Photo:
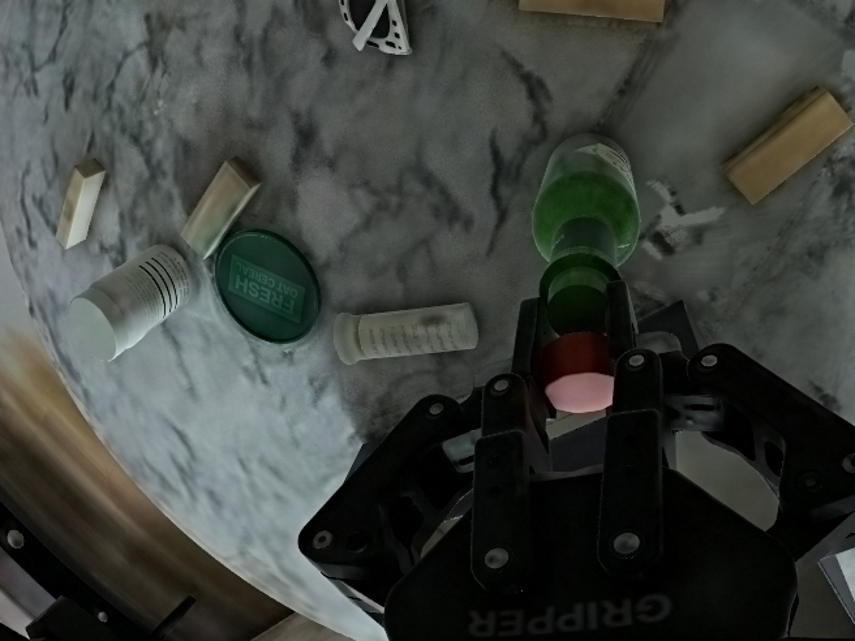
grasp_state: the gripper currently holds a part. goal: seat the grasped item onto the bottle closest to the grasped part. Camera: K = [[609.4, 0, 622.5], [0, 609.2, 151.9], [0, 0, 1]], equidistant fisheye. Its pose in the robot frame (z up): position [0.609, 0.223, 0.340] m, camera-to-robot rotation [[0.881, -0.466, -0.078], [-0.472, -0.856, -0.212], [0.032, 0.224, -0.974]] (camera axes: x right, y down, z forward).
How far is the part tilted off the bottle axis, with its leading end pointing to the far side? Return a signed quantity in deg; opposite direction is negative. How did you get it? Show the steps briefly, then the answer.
If it were straight, the part would be seen about 32° from end-on
It's seen about 55° from end-on
Its back end leans 55 - 32 = 23° to the far side, so its leading end points to the near side
Answer: -23
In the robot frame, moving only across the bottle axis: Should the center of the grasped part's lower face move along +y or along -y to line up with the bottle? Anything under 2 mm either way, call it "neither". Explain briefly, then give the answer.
Move right ≈ -1.1 mm, along [0.84, -0.54, 0.00]
Move to the far side ≈ -10.3 mm, along [-0.54, -0.84, 0.00]
y: -1.1 × -0.54 + -10.3 × -0.84 = 9.2 mm
Answer: +y
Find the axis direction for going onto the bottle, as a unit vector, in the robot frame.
[0.00, 0.00, -1.00]
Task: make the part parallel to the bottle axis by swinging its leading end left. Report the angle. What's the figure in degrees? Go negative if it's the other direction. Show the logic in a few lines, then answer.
Leading end at [580, 354]
10 mm back along its center line: [583, 381]
If it were straight, that would be at [579, 372]
The difference has a component of 4.1 px right
At about 3.45 px/mm, that's 4.1 / 3.45 = 1.2 mm
Its back end leans asin(1.2 / 10) = 7° that way, so its leading end points left
Answer: -7
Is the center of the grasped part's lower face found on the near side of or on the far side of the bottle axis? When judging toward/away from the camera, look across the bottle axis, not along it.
far side
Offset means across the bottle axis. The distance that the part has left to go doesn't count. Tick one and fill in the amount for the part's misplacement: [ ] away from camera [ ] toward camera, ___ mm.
Away from camera, 10.3 mm
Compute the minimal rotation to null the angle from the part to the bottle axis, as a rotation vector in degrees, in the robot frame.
[-23, 6, 0]
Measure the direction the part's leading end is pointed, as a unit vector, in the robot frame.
[0.11, 0.39, -0.92]
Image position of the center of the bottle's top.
[579, 314]
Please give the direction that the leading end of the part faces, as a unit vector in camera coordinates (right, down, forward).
[-0.12, -0.59, 0.80]
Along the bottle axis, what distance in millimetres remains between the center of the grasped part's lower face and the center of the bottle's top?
6.6 mm
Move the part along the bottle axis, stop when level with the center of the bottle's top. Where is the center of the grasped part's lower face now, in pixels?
[581, 343]
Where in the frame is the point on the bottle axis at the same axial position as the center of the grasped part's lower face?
[579, 324]
